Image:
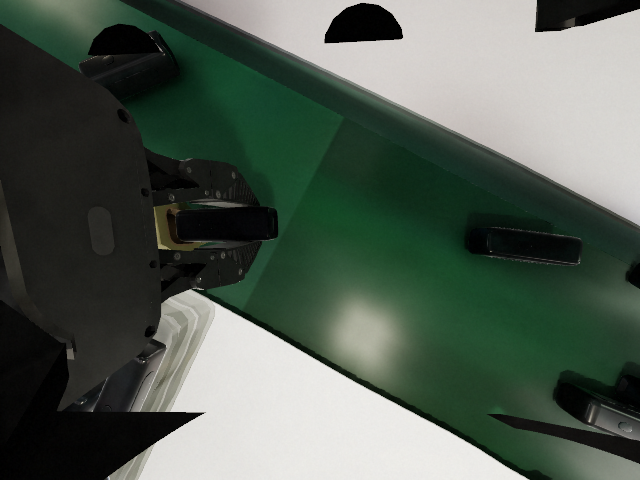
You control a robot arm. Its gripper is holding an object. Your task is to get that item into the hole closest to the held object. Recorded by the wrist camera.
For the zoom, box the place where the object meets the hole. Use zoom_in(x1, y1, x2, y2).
zoom_in(160, 140, 320, 300)
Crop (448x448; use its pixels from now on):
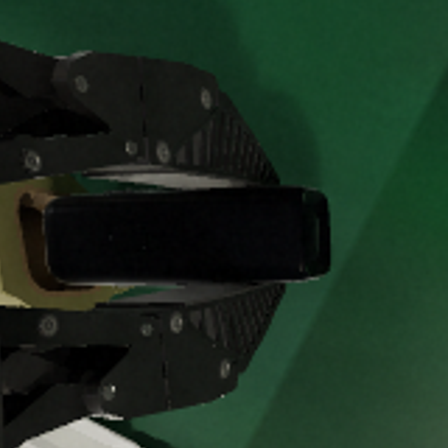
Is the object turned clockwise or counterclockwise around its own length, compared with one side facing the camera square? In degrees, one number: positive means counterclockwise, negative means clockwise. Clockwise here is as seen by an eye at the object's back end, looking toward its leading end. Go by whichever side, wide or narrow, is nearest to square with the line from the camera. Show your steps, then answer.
Across its leading end, its midline runs from (72, 202) to (78, 278)
Square to the camera, that would run from (71, 202) to (78, 278)
So it's rolled about 1° clockwise
Answer: -1
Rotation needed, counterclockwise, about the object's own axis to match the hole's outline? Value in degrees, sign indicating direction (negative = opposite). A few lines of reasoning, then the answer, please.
Across its leading end, its midline runs from (72, 202) to (78, 278)
Matched to the hole, that would run from (74, 202) to (76, 278)
So it's rolled about 3° counterclockwise
Answer: -3
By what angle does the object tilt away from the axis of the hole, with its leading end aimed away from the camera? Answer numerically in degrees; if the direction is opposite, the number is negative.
10
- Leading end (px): (75, 240)
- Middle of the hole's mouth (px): (62, 243)
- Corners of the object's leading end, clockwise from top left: (37, 199), (102, 204), (108, 275), (44, 281)
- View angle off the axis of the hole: 55°
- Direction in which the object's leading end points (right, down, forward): [-0.98, 0.01, 0.18]
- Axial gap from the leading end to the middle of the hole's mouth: 5.0 mm
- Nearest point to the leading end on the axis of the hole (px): (75, 240)
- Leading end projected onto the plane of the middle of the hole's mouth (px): (62, 242)
